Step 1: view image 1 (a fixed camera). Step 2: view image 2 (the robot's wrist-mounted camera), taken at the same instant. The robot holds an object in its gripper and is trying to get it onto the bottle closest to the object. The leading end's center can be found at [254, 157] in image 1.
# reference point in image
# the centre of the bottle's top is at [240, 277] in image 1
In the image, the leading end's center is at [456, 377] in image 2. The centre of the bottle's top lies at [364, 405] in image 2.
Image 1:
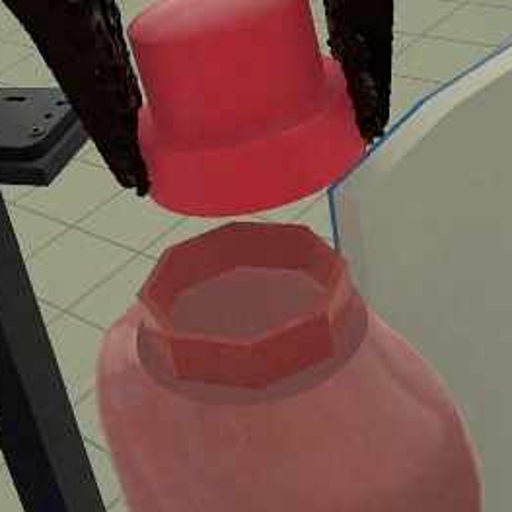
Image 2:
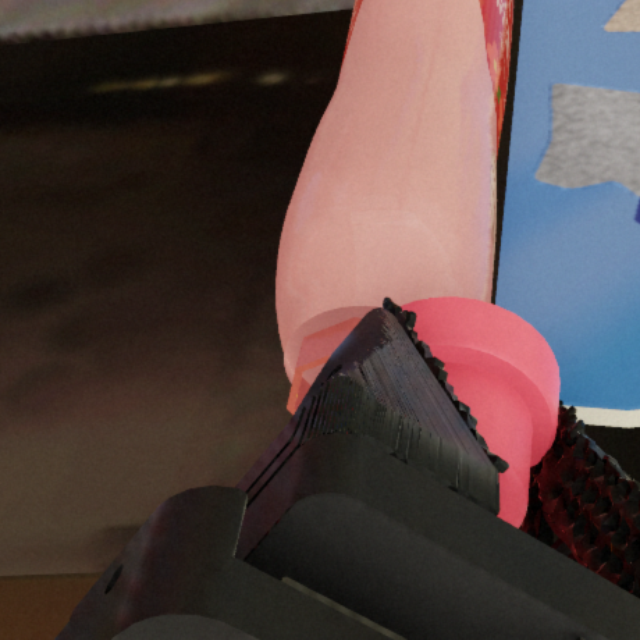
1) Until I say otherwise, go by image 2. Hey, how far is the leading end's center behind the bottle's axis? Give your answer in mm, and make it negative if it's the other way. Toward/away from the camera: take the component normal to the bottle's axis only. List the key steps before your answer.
Image 2: leading end at [456, 377], bottle at [364, 405]
Image 1: leading end at [254, 157], bottle at [240, 277]
Let g be the gap along the axis, d the offset away from image 2's camera, and s the offset to the right in image 2
s ≈ 15.7 mm
In image 2 it looks -7.3 mm out along the axis: 0.78 g + 0.63 d - 0.03 s = -7.3
In image 1 it looks 18.5 mm out along the axis: 0.81 g - 0.53 d + 0.26 s = 18.5
Solving: g = 5.9 mm, d = -18.2 mm
So: -18.2
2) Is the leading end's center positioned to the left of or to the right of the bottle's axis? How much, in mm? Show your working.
Leading end at [456, 377], bottle at [364, 405]
Gap along the axis ≈ 5.9 mm
Pushed straight on, it lands at [459, 351]
Its miss has a component of 84.8 px to the right
Scale that way ≈ 5.42 px/mm
Offset = 84.8 / 5.42 = 15.6 mm
So: Right, 15.6 mm
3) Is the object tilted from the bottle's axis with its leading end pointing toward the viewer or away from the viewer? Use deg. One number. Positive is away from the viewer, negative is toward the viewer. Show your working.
Leading end at [456, 377]
10 mm back along its center line: [450, 420]
If it were straight, that would be at [451, 423]
The difference has a component of 3.3 px toward the viewer
At about 3.89 px/mm, that's 3.3 / 3.89 = 0.8 mm
Its back end leans asin(0.8 / 10) = 5° that way, so its leading end points away from the viewer
So: +5
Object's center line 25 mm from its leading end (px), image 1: [216, 14]
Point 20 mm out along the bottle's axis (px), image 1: [215, 160]
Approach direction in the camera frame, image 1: [0.23, 0.85, 0.47]
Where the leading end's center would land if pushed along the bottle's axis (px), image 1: [260, 187]
